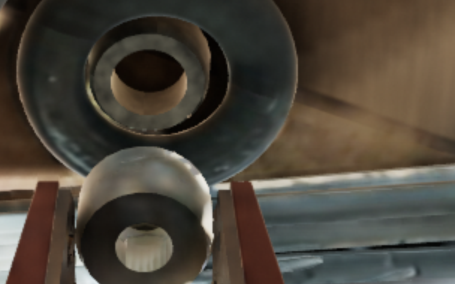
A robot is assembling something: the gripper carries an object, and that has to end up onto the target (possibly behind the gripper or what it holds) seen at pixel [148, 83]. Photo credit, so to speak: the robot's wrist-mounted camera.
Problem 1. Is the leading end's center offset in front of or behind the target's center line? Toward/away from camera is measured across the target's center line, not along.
behind

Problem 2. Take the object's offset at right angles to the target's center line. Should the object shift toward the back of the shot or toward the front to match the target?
Toward the front

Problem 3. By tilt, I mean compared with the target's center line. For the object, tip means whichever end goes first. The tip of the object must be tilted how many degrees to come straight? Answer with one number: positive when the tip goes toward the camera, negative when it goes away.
+7°

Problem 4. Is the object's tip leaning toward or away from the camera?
It's leaning away from the camera.

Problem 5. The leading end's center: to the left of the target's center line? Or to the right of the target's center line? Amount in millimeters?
0.1 mm left

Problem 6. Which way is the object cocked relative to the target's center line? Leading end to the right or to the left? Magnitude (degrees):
0°
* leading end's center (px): (145, 205)
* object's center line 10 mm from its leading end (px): (144, 235)
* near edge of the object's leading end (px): (146, 146)
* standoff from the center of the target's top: 25.6 mm
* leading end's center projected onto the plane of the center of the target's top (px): (147, 124)
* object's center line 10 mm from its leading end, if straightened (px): (144, 241)
